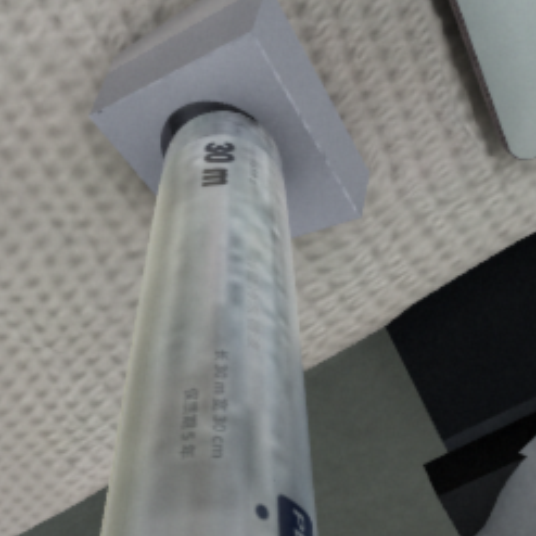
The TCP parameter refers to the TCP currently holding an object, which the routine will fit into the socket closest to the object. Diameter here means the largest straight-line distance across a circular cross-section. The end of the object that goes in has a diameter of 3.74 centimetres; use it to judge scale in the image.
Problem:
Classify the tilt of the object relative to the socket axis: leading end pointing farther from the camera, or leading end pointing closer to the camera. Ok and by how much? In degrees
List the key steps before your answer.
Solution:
Leading end at (223,169)
50 mm back along its center line: (219,258)
If it were straight, that would be at (183,293)
The difference has a component of 36.7 px closer to the camera
At about 2.29 px/mm, that's 36.7 / 2.29 = 16.0 mm
Its tail end leans asin(16.0 / 50) = 19° that way, so its leading end points farther from the camera
Answer: 19 deg farther

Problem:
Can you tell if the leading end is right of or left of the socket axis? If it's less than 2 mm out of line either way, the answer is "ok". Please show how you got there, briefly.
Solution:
Leading end at (223,169), socket at (218,155)
Gap along the axis ≈ 6.0 mm
Pushed straight in, it lands at (227,156)
Its miss has a component of 8.7 px right
Scale that way ≈ 3.16 px/mm
Offset = 8.7 / 3.16 = 2.8 mm
Answer: Right

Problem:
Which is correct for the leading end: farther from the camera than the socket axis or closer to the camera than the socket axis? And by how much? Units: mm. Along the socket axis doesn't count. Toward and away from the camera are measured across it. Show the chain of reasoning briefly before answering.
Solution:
Leading end at (223,169), socket at (218,155)
Gap along the axis ≈ 6.0 mm
Pushed straight in, it lands at (227,156)
Its miss has a component of 2.0 px closer to the camera
Scale that way ≈ 2.47 px/mm
Offset = 2.0 / 2.47 = 0.8 mm
Answer: 0.8 mm closer

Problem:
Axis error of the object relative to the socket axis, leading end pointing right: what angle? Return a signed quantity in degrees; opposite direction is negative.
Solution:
-7
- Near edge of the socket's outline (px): (233,106)
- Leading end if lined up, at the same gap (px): (214,168)
